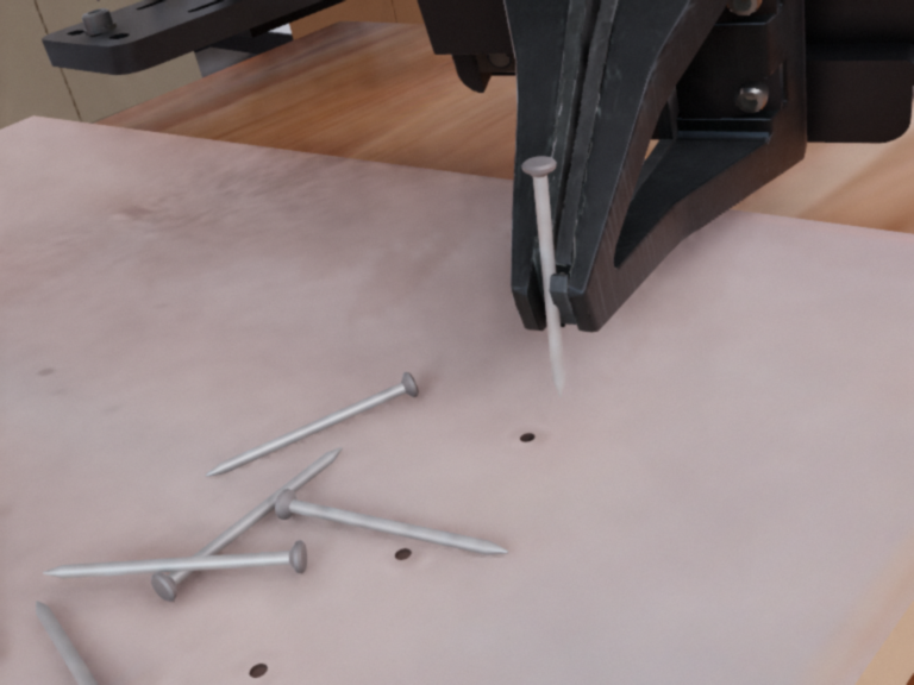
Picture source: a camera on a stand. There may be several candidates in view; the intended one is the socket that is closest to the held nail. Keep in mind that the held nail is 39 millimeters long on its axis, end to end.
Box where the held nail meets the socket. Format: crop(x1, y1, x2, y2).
crop(420, 220, 680, 480)
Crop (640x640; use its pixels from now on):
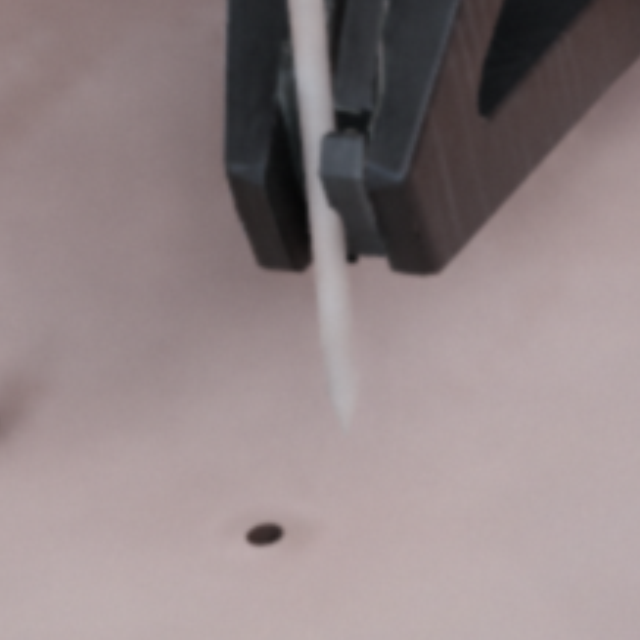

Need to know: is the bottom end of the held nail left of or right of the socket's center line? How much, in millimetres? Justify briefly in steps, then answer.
Bottom at [346, 433], socket at [264, 534]
Gap along the axis ≈ 7.1 mm
Pushed straight in, it lands at [363, 524]
Its miss has a component of 99.1 px right
Scale that way ≈ 15.66 px/mm
Offset = 99.1 / 15.66 = 6.3 mm
So: 6.3 mm right

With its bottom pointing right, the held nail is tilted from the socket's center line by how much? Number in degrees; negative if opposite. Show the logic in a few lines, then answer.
Bottom at [346, 433]
20 mm back along its center line: [319, 149]
If it were straight, that would be at [292, 153]
The difference has a component of 28.1 px right
At about 17.01 px/mm, that's 28.1 / 17.01 = 1.7 mm
Its upper end leans asin(1.7 / 20) = 5° that way, so its bottom points left
So: -5

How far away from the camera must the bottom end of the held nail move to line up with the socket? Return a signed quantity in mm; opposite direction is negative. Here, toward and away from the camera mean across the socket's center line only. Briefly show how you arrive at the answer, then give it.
Bottom at [346, 433], socket at [264, 534]
Gap along the axis ≈ 7.1 mm
Pushed straight in, it lands at [363, 524]
Its miss has a component of 8.9 px closer to the camera
Scale that way ≈ 8.83 px/mm
Offset = 8.9 / 8.83 = 1.0 mm
So: +1.0

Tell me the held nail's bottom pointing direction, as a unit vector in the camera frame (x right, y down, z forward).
[0.12, 0.86, 0.49]

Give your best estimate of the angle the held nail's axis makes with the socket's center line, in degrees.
5
